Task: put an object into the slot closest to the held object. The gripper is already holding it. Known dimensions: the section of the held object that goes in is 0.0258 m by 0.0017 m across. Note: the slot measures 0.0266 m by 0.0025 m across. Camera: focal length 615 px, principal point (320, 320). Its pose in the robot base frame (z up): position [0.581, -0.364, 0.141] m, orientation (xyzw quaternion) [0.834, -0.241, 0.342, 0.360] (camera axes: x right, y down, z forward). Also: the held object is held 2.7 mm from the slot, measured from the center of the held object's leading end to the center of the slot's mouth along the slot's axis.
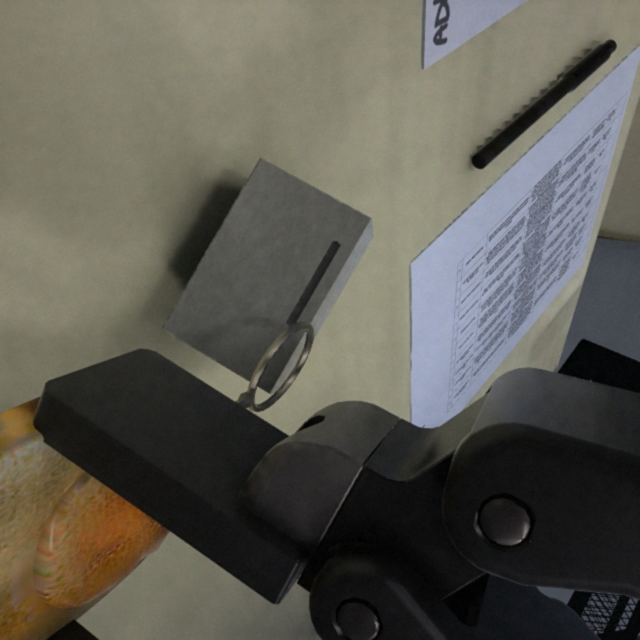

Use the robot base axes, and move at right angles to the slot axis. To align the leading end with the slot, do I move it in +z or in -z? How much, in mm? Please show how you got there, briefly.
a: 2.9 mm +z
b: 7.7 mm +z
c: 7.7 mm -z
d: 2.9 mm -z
Move right ≈ 1.6 mm, along [0.61, -0.07, 0.79]
Move down in the image ≈ -19.1 mm, along [-0.67, -0.58, 0.47]
z: 1.6 × 0.79 + -19.1 × 0.47 = -7.7 mm
So: c

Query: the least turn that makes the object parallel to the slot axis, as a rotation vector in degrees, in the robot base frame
[5, 13, -21]

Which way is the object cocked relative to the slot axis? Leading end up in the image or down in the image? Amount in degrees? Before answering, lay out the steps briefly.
Leading end at (306, 354)
50 mm back along its center line: (185, 415)
If it were straight, that would be at (271, 353)
The difference has a component of 63.3 px down in the image
At about 5.33 px/mm, that's 63.3 / 5.33 = 11.9 mm
Its back end leans asin(11.9 / 50) = 14° that way, so its leading end points up in the image
So: up, 14 degrees

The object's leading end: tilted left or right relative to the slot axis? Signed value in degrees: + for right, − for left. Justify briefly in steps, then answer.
Leading end at (306, 354)
50 mm back along its center line: (185, 415)
If it were straight, that would be at (271, 353)
The difference has a component of 91.7 px left
At about 5.19 px/mm, that's 91.7 / 5.19 = 17.7 mm
Its back end leans asin(17.7 / 50) = 21° that way, so its leading end points right
So: 21

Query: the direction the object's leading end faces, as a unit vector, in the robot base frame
[0.76, -0.62, -0.19]

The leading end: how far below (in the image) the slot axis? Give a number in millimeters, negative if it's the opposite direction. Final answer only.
19.1

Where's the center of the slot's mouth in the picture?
(313, 283)

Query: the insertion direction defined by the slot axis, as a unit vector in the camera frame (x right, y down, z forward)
[0.11, 0.06, 0.99]

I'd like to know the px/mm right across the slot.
3.7

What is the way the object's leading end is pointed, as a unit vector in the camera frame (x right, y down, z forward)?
[0.45, -0.19, 0.87]

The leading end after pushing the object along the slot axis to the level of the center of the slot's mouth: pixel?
(307, 354)

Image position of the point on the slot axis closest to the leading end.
(312, 282)
